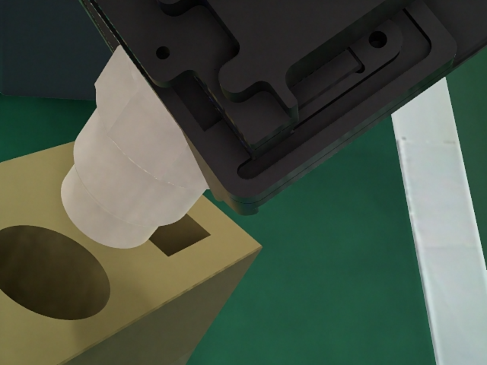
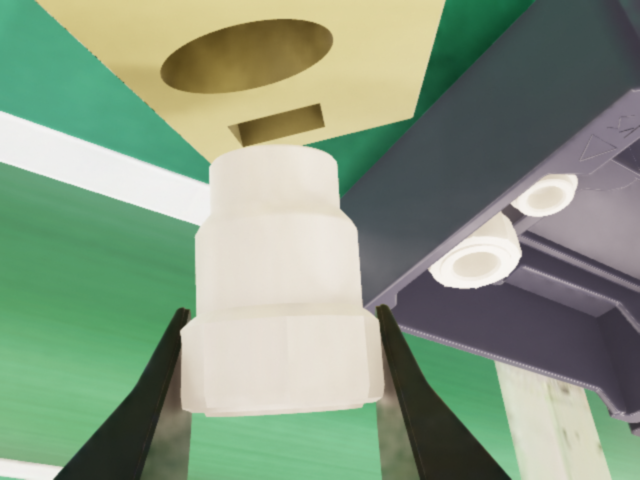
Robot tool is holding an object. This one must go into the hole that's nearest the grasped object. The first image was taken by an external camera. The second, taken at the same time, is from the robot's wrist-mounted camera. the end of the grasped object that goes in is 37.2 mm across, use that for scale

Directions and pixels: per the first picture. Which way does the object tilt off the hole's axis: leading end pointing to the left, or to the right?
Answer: left
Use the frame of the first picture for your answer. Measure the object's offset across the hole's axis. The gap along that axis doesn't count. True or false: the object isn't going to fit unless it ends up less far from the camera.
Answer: True
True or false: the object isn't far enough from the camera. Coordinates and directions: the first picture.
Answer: False
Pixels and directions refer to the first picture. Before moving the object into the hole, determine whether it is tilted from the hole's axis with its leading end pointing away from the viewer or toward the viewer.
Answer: away
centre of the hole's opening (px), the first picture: [48, 270]
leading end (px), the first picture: [107, 207]
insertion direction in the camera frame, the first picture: [-0.47, 0.75, 0.46]
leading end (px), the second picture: [273, 165]
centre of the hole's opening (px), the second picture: [248, 60]
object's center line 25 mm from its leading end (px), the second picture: [278, 269]
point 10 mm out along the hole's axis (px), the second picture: [258, 103]
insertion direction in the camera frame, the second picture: [-0.23, -0.97, 0.10]
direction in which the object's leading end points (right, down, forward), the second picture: [-0.06, -0.98, 0.21]
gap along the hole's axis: 21.5 mm
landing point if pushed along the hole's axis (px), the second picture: [253, 79]
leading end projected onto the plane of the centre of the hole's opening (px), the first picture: [78, 260]
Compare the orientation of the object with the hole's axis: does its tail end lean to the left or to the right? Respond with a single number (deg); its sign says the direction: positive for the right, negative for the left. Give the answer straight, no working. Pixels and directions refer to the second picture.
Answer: -10
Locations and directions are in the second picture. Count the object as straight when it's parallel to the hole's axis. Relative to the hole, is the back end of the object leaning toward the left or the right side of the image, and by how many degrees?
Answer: Toward the left side, 10 degrees
